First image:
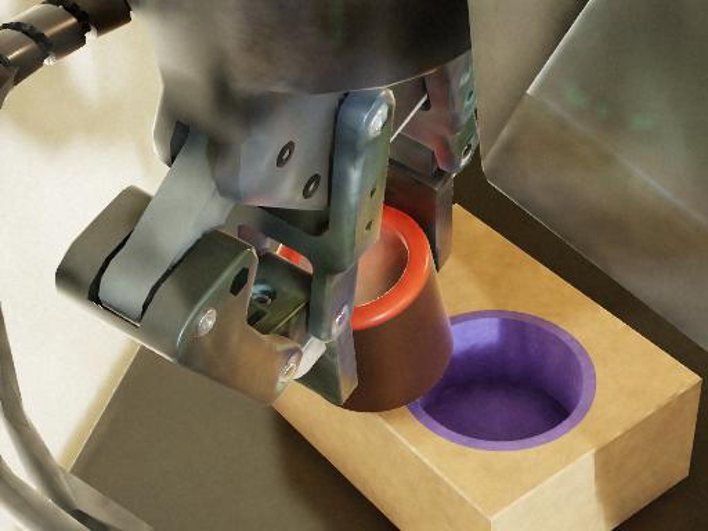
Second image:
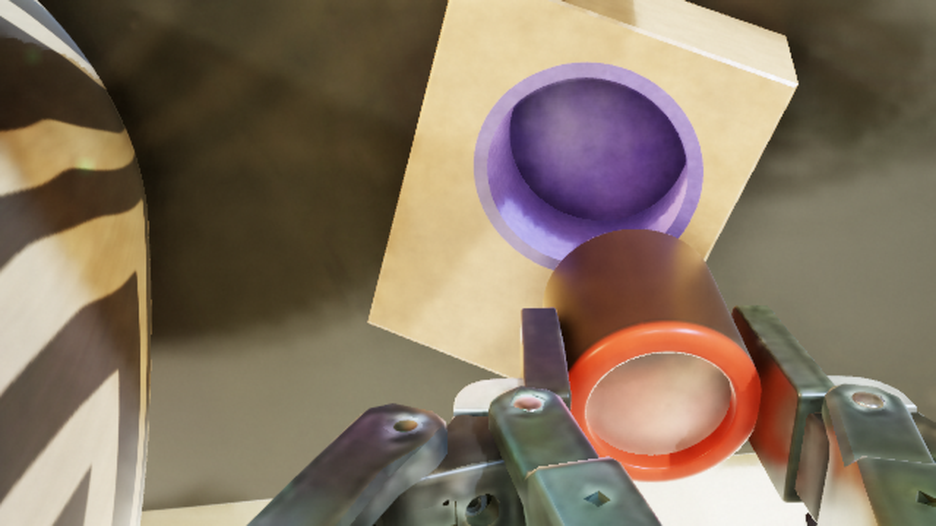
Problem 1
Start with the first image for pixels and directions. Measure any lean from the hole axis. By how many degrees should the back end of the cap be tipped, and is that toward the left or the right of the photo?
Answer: 7.9°, toward the right.
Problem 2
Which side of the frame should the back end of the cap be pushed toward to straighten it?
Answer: Right
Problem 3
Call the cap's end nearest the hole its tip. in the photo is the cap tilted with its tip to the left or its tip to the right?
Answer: right
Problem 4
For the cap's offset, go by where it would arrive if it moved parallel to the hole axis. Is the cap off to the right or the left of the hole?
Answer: It's off to the left.
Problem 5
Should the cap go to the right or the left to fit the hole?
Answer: It should go to the right.
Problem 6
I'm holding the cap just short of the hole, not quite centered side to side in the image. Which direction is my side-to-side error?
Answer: Leftward.
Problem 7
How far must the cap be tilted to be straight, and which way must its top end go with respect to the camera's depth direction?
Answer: 10.5 degrees, top end away from the camera
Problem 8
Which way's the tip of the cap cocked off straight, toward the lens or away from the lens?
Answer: Away
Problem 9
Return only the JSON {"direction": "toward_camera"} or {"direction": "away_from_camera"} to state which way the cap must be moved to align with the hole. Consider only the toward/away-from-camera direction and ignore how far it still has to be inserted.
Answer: {"direction": "toward_camera"}
